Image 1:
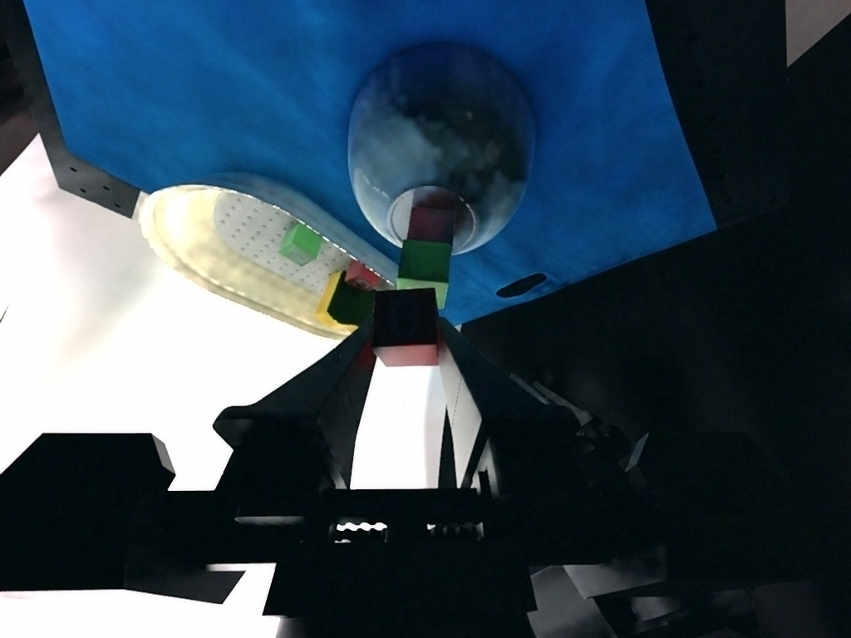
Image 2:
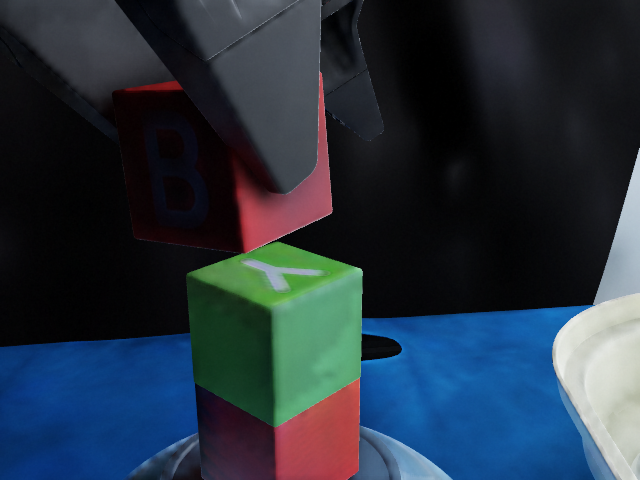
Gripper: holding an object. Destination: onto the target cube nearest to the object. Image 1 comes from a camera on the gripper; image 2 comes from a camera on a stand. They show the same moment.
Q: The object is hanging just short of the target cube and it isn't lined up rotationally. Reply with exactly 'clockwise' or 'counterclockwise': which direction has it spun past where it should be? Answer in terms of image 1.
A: counterclockwise
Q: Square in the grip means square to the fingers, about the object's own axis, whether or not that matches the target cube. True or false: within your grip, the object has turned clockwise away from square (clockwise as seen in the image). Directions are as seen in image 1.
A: False
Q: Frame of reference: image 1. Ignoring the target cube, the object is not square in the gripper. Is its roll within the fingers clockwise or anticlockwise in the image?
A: Anticlockwise
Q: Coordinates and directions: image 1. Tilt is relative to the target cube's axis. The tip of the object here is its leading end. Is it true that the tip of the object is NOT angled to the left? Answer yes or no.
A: no
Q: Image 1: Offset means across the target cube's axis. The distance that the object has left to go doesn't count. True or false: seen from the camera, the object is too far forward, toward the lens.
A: True
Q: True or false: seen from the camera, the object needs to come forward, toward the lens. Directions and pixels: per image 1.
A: False
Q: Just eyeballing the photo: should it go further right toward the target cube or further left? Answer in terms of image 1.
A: It should go further right.
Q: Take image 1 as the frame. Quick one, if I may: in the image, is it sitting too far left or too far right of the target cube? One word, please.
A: left
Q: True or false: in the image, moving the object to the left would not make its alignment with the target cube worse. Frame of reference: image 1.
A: False
